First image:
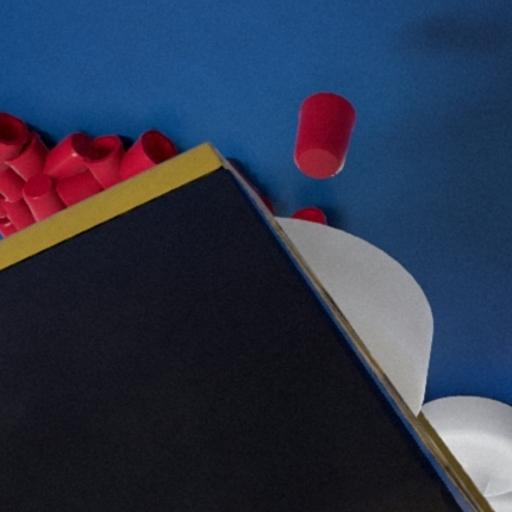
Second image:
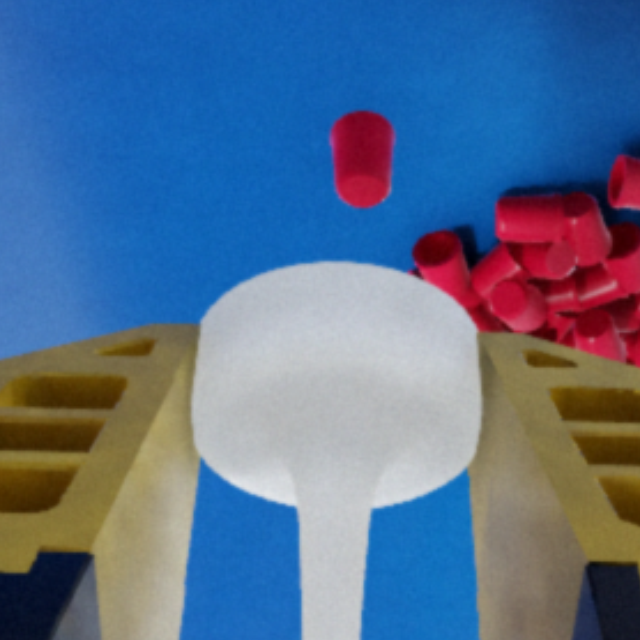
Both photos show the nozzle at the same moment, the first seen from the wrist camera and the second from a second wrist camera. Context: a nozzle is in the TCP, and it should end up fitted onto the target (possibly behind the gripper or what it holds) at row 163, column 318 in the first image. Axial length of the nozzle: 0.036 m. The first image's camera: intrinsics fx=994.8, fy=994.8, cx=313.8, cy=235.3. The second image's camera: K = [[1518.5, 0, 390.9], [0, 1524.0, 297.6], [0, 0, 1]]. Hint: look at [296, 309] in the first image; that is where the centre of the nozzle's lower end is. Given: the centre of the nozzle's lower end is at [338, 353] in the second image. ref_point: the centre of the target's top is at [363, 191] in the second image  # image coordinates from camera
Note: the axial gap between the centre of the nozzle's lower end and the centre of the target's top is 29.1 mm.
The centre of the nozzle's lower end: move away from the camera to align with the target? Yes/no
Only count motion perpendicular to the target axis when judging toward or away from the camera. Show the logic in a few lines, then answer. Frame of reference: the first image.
The first image: leading end at [296, 309], target at [318, 163]
The second image: leading end at [338, 353], target at [363, 191]
Let g be the gap along the axis, d the offset away from the first image's camera, and s the offset to the right in the first image
s ≈ 0.9 mm
In the first image it looks 17.3 mm out along the axis: 0.7 g + 0.71 d = 17.3
In the second image it looks -2.9 mm across the axis (right is positive): 0.78 d + 0.62 s = -2.9
Solving: g = 29.2 mm, d = -4.4 mm
=> yes
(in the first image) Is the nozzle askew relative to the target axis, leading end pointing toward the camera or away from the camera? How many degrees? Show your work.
Leading end at [296, 309]
10 mm back along its center line: [279, 380]
If it were straight, that would be at [283, 380]
The difference has a component of 0.7 px away from the camera
At about 4.94 px/mm, that's 0.7 / 4.94 = 0.1 mm
Its rear end leans asin(0.1 / 10) = 1° that way, so its leading end points toward the camera
=> toward, 1°
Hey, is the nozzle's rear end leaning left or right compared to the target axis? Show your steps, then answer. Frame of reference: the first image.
Leading end at [296, 309]
10 mm back along its center line: [279, 380]
If it were straight, that would be at [283, 380]
The difference has a component of 4.1 px left
At about 9.0 px/mm, that's 4.1 / 9.0 = 0.5 mm
Its rear end leans asin(0.5 / 10) = 3° that way, so its leading end points right
=> left
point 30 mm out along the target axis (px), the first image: [284, 335]
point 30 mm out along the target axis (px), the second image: [364, 379]
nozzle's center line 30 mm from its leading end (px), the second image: [332, 596]
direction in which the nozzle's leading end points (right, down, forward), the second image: [0.00, -0.78, 0.63]
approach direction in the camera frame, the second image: [-0.02, -0.75, 0.66]
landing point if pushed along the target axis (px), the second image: [340, 172]
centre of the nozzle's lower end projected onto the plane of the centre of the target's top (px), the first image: [328, 142]
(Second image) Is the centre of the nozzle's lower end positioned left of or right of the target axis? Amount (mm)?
left, 2.9 mm
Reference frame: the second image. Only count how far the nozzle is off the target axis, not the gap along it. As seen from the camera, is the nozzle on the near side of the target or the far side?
near
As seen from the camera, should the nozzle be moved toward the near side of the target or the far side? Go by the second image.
far
